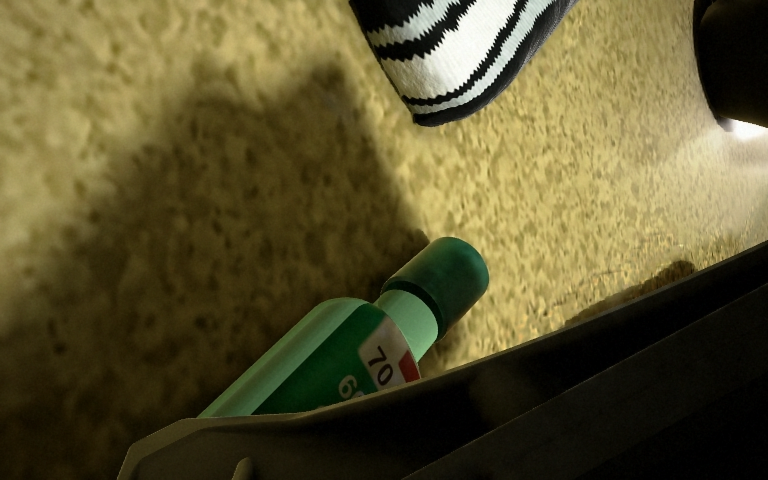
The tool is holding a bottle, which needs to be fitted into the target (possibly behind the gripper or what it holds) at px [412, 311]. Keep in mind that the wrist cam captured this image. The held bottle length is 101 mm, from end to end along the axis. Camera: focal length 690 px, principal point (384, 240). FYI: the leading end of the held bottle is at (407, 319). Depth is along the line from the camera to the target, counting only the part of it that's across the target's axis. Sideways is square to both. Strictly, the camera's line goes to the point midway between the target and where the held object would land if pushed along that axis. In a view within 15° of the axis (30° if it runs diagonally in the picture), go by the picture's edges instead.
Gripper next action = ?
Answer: Tilt the bottle's rear end 3° up in the image, pivoting on its leading end. Shift the bottle 2 mm away from the camera. Then push it straight in.
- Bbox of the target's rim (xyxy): [383, 280, 442, 341]
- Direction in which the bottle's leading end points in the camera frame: [0.53, -0.49, 0.69]
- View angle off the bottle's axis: 49°
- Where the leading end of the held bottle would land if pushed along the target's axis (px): (416, 309)
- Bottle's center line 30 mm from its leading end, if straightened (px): (338, 385)
